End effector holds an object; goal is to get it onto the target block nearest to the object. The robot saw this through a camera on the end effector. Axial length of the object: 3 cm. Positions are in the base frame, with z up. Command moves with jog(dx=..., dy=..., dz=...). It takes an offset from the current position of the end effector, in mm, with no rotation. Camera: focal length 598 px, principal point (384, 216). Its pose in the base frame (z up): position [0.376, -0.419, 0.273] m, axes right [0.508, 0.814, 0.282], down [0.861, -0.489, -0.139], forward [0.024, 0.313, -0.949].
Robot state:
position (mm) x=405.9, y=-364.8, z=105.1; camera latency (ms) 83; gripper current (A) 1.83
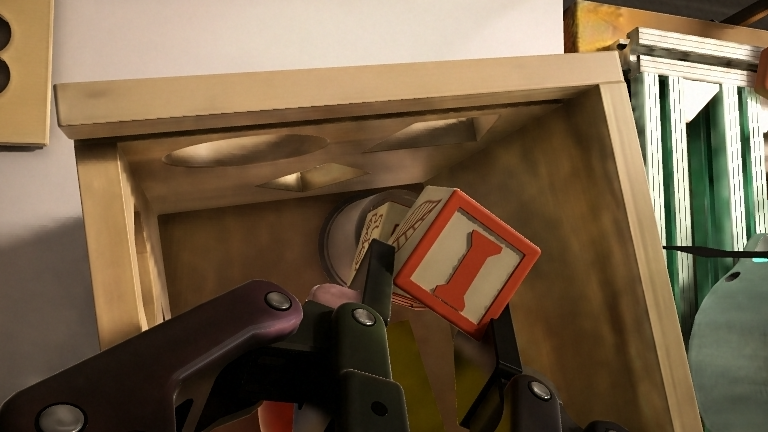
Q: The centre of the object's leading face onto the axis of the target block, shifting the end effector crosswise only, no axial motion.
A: jog(dx=-0.1, dy=0.3, dz=0.0)
